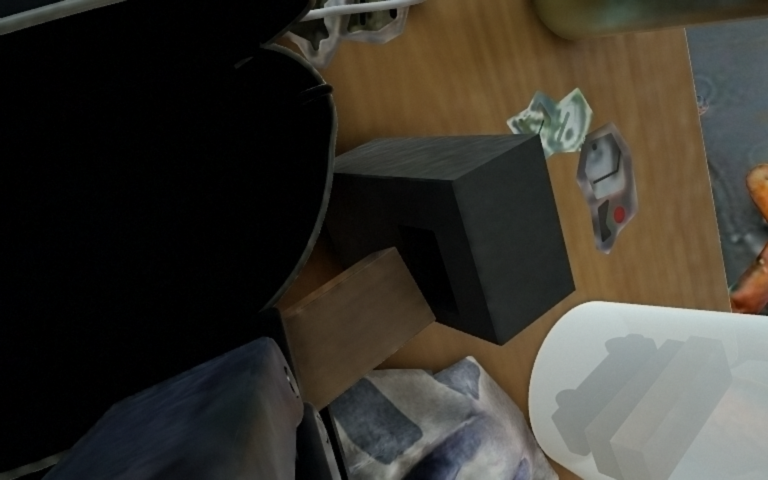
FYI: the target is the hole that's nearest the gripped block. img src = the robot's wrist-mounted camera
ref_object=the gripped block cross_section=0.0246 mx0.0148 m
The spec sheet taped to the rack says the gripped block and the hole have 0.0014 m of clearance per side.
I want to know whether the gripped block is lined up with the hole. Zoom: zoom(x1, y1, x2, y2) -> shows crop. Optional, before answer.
zoom(250, 130, 510, 390)
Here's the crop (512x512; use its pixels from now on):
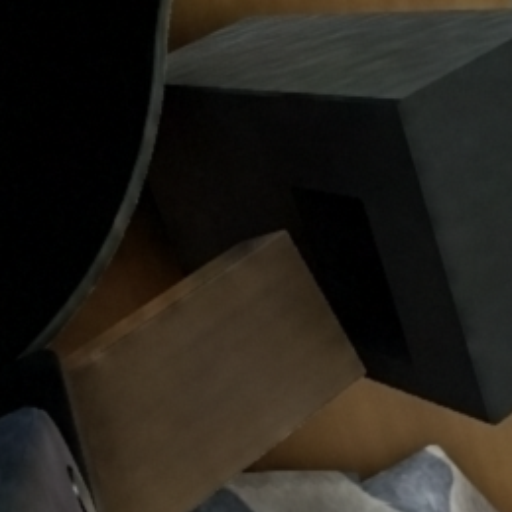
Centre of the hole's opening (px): (350, 274)
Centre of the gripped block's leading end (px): (303, 304)
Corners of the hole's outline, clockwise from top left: (289, 185), (361, 198), (413, 365), (341, 340)
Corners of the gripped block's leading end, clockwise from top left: (241, 240), (286, 227), (369, 372), (318, 375)
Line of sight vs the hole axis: 61°
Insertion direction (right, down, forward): [0.77, -0.44, 0.45]
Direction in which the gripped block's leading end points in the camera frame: [0.74, -0.48, 0.47]
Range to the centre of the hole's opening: 17.7 cm
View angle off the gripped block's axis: 63°
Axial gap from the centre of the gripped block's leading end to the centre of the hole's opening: 6.9 mm
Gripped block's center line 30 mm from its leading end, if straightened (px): (139, 407)
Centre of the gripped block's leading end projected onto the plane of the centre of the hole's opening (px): (338, 283)
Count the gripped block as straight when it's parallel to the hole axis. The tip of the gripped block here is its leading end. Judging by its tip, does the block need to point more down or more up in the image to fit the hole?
down
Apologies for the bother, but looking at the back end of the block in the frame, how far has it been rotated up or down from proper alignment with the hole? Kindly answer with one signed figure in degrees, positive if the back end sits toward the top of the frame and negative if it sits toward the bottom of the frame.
-3°
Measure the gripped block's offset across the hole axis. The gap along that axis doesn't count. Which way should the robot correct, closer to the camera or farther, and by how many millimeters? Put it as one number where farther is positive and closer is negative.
-4.9 mm
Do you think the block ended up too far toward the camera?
No
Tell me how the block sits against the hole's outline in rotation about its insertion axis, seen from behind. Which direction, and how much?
Counterclockwise, 16 degrees
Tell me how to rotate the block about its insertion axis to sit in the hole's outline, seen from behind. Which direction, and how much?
Clockwise, 16 degrees
